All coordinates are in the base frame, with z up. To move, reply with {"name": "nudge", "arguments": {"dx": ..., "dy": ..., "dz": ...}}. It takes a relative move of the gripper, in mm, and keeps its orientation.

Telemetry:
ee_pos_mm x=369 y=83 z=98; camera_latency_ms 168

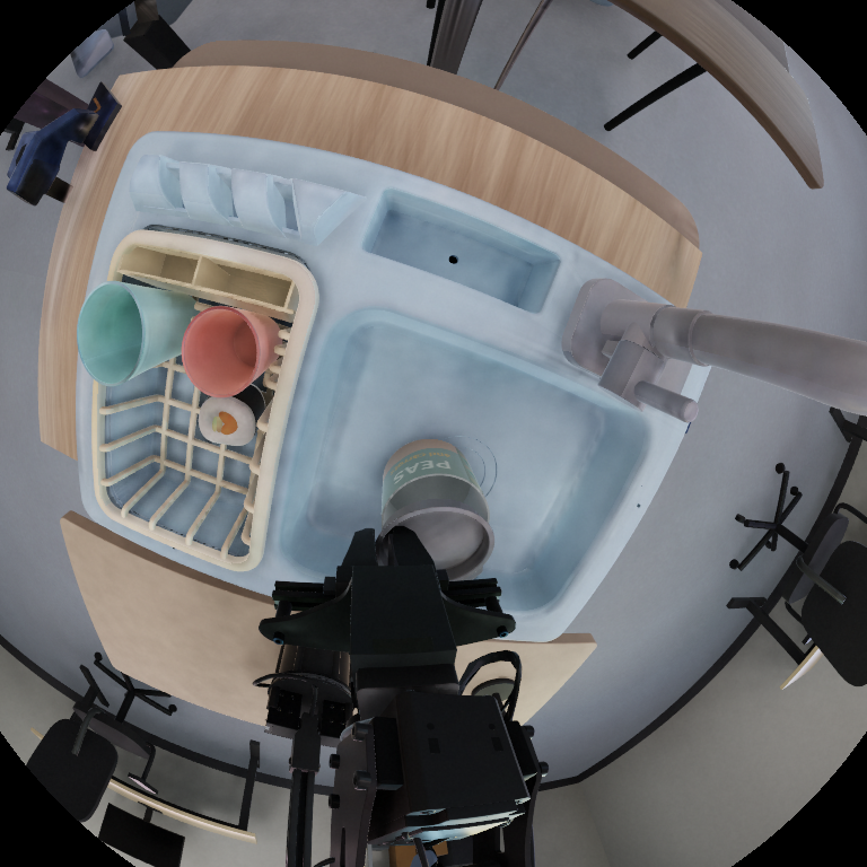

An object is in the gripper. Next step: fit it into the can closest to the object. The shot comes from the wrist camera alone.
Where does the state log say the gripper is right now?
x=369 y=83 z=98

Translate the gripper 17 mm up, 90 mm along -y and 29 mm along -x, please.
{"name": "nudge", "arguments": {"dx": -29, "dy": -90, "dz": 17}}

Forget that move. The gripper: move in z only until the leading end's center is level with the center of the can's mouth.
{"name": "nudge", "arguments": {"dx": 0, "dy": 0, "dz": -7}}
